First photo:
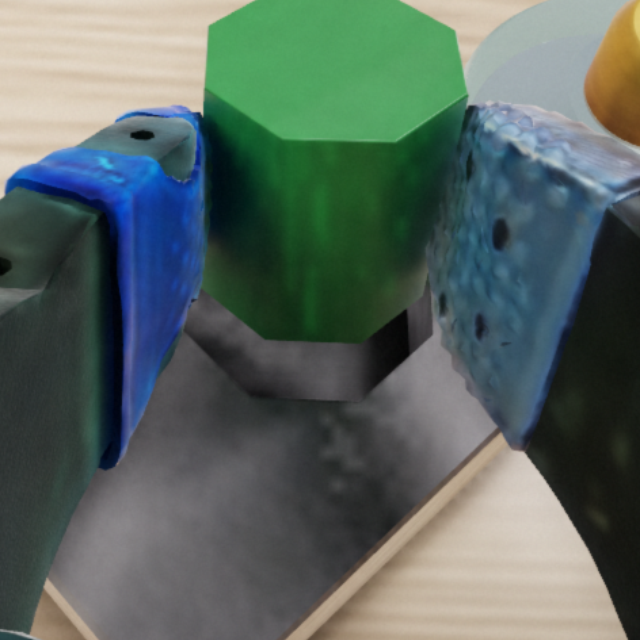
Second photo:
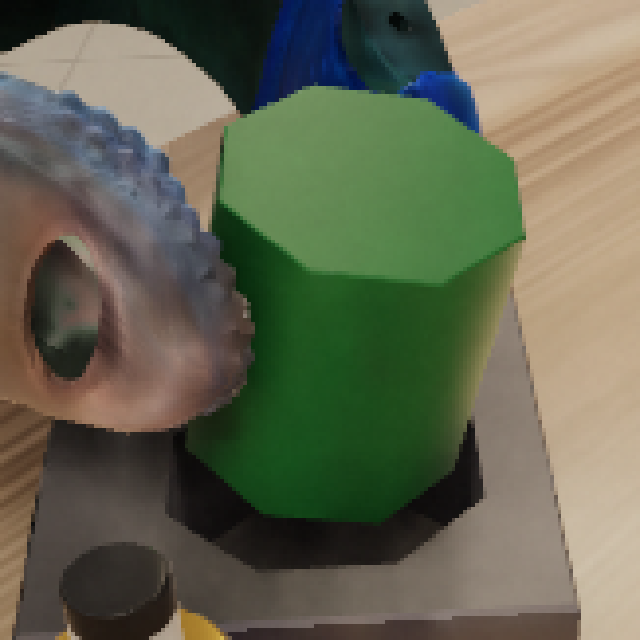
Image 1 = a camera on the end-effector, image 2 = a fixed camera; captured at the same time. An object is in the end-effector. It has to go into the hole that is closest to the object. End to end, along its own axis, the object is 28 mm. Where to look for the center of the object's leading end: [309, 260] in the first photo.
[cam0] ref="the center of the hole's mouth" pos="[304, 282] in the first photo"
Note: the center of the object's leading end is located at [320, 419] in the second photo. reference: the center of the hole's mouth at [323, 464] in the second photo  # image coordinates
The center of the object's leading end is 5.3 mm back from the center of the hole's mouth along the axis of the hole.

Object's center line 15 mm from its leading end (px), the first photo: [321, 160]
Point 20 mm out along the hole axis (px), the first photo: [319, 191]
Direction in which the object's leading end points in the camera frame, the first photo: [0.03, 0.68, 0.73]
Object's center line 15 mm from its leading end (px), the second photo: [346, 298]
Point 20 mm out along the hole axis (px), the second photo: [314, 279]
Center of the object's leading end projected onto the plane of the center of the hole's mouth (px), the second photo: [322, 466]
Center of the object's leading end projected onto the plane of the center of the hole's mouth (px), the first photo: [305, 282]

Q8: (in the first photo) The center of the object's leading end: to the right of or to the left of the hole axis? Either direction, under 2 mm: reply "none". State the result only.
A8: none

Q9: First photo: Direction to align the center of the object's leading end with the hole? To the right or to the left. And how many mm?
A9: 0.2 mm left

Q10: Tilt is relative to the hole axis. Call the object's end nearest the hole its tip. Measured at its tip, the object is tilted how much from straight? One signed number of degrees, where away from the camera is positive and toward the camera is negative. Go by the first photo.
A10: -15°

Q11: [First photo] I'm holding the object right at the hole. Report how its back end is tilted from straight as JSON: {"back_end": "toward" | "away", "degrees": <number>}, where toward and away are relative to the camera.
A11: {"back_end": "away", "degrees": 15}
